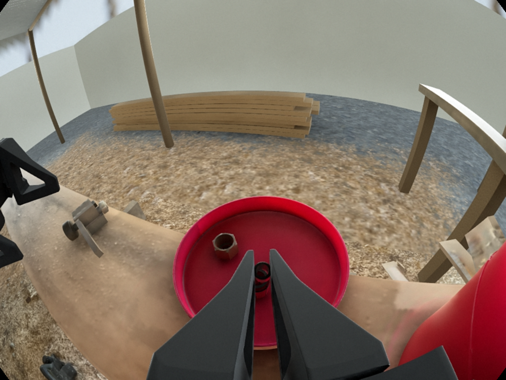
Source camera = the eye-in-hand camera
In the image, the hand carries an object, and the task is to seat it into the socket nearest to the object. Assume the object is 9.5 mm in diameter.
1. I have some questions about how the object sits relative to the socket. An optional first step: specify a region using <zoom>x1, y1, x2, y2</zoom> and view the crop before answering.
<zoom>200, 230, 300, 330</zoom>
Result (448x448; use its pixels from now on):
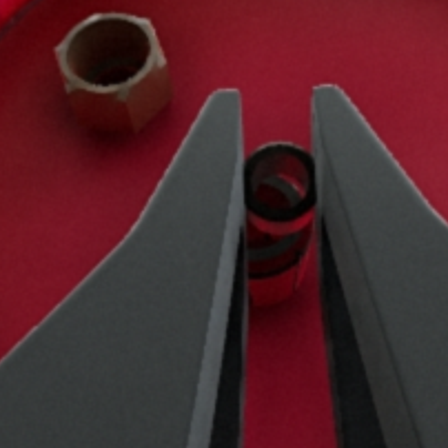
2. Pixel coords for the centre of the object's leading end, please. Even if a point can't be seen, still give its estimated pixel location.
(279, 199)
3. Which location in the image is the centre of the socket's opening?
(254, 215)
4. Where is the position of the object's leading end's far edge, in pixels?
(275, 163)
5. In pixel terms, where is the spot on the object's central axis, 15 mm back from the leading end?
(280, 181)
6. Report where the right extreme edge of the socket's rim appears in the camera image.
(293, 211)
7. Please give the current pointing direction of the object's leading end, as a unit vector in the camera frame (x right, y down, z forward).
[0.04, 0.51, 0.86]
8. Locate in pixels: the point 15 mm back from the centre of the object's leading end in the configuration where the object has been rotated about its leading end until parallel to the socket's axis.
(274, 140)
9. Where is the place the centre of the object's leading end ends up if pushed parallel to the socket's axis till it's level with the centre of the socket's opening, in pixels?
(281, 215)
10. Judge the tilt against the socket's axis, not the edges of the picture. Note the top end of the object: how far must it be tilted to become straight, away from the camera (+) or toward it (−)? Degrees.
20°
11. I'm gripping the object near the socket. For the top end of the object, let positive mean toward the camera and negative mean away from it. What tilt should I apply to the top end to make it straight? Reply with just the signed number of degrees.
-20
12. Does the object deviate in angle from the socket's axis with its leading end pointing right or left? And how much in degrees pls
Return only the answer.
0°
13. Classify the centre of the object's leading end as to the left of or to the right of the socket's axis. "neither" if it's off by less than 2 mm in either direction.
right
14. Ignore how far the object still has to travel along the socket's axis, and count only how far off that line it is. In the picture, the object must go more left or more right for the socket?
More left
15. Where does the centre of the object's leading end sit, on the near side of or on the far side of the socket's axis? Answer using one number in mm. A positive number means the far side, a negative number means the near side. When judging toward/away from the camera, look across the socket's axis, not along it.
-0.4
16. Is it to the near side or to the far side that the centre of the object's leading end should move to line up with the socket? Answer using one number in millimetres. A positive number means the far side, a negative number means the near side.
0.4
